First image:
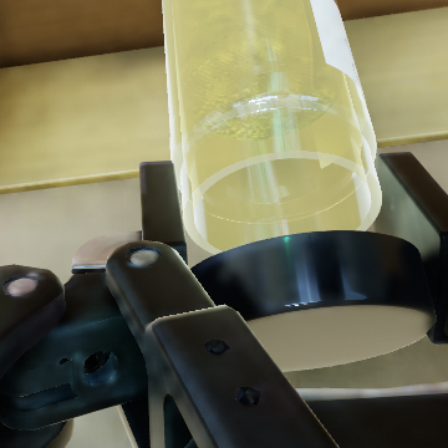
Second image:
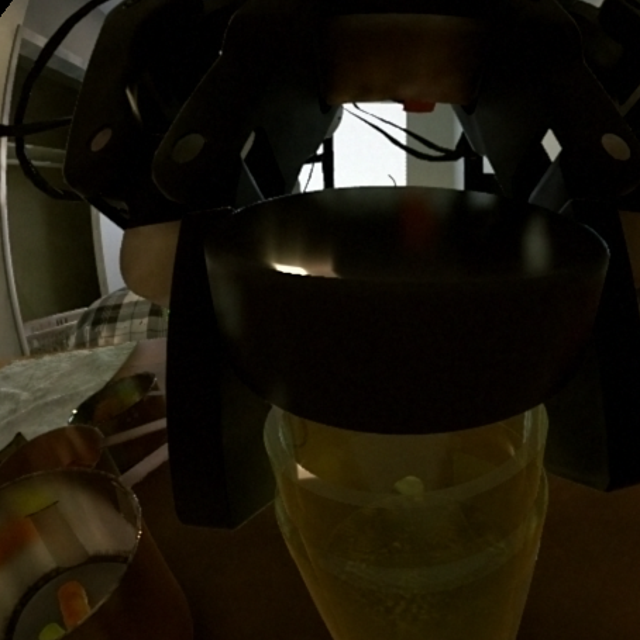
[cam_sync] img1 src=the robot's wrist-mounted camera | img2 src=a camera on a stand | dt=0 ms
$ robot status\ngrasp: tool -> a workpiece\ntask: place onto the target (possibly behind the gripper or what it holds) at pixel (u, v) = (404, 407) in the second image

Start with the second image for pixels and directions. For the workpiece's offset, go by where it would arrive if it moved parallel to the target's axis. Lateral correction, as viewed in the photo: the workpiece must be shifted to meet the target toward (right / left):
Left
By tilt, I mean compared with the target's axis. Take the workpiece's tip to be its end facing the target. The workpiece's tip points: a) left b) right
a
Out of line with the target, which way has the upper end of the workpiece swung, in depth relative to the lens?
Toward the lens
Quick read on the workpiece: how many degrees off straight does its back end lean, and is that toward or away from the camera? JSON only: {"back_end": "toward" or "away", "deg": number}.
{"back_end": "toward", "deg": 11}
